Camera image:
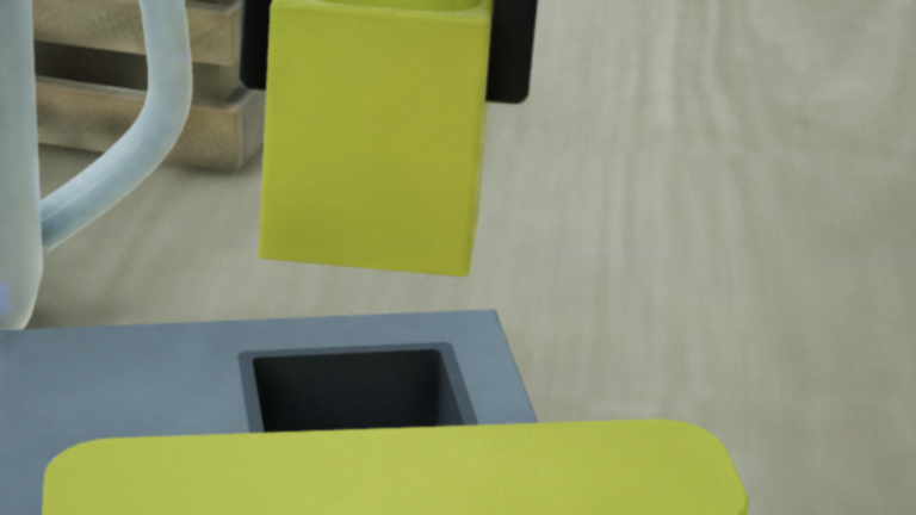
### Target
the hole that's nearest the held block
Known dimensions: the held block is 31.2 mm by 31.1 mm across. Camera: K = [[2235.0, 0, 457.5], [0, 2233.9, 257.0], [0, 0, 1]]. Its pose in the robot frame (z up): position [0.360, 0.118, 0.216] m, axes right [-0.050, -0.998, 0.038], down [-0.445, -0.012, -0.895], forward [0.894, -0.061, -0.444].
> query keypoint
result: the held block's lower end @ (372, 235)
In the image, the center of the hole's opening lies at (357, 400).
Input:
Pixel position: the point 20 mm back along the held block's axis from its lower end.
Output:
(381, 109)
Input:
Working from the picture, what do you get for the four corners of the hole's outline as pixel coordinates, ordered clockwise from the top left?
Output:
(251, 357), (439, 348), (471, 446), (268, 457)
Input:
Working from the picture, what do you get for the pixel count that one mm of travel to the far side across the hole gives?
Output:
3.1
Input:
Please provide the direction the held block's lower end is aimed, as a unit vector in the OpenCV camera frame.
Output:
[-0.08, 0.95, 0.32]
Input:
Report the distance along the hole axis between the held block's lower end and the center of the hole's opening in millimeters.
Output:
36.1 mm
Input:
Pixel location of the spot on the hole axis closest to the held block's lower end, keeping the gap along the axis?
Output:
(362, 201)
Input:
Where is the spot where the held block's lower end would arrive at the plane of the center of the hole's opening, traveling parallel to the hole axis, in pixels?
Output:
(367, 439)
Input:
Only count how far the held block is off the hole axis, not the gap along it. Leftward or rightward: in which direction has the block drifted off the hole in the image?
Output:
Rightward
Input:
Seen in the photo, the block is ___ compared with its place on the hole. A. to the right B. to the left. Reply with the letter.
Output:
A
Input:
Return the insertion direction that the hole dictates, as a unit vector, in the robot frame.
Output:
[0.00, 0.00, -1.00]
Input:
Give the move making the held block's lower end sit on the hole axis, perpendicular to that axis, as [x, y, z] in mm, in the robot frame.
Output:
[12.2, 1.5, 0.0]
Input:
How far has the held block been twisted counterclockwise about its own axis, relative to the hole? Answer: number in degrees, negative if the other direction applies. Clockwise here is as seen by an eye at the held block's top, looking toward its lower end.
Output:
-13
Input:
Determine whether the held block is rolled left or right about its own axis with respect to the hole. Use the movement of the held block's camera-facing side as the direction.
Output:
Left
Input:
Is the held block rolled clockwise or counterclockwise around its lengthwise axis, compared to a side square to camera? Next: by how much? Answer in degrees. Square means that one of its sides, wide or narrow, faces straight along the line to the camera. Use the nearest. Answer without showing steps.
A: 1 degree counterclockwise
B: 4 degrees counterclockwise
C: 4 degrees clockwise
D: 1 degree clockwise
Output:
C
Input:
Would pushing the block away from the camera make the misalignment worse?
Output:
No
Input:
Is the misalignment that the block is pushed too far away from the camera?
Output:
No
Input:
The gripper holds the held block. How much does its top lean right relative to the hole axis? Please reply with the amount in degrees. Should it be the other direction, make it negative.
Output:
+2
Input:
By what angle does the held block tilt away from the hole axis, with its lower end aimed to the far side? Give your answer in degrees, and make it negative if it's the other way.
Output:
-8
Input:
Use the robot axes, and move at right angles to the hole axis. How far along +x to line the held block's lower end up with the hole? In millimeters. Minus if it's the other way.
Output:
+12.2
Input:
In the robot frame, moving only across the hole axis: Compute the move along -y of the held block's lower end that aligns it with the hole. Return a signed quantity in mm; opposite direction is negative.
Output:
-1.5
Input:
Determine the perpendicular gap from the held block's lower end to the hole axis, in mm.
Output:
12.3
